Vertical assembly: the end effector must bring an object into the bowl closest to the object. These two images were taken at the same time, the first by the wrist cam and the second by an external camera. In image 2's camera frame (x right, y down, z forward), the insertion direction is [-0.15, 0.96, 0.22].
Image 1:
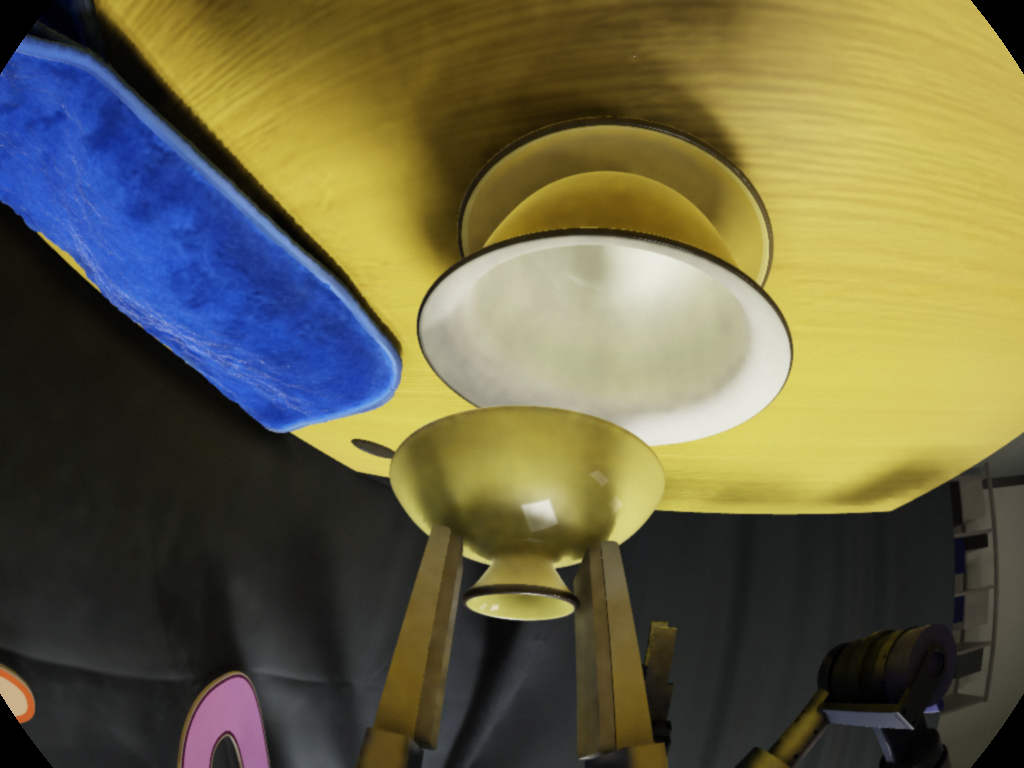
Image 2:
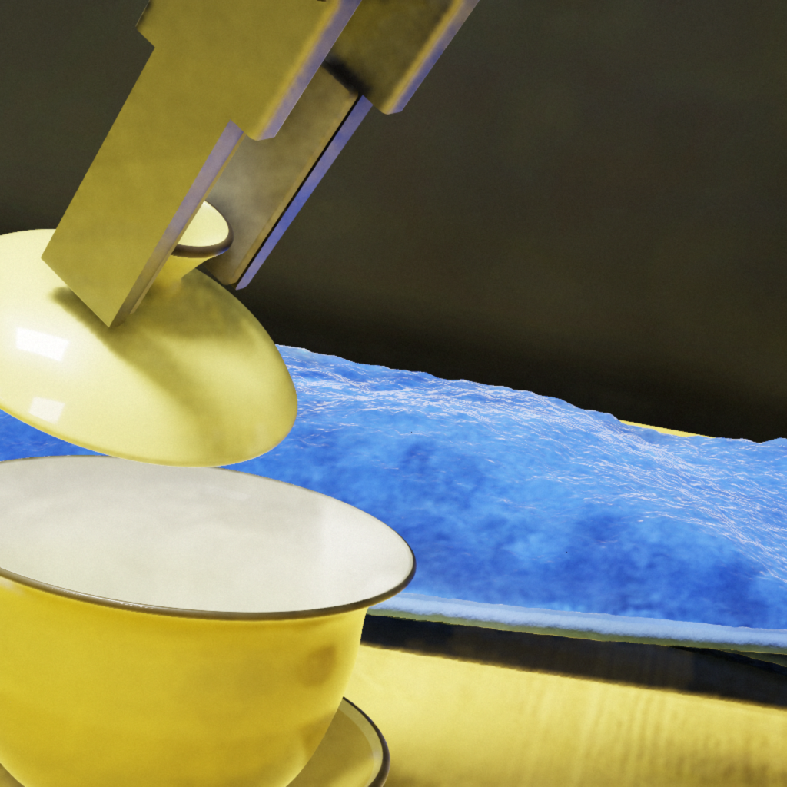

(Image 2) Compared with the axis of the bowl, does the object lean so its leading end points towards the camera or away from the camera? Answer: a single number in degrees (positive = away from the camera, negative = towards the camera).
16

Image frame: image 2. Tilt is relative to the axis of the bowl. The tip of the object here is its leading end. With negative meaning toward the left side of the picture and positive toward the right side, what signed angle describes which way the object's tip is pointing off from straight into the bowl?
-12°

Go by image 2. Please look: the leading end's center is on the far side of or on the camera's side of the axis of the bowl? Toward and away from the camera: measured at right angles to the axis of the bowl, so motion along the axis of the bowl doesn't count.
Far side

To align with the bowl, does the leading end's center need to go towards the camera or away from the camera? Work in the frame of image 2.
Towards
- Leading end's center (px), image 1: [526, 496]
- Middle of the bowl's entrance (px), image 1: [600, 377]
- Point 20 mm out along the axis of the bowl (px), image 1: [591, 456]
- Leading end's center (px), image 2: [110, 352]
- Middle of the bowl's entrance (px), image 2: [173, 527]
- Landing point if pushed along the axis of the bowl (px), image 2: [95, 480]
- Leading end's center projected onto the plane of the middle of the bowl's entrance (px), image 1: [541, 412]

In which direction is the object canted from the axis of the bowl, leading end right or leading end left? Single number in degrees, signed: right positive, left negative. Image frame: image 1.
-8
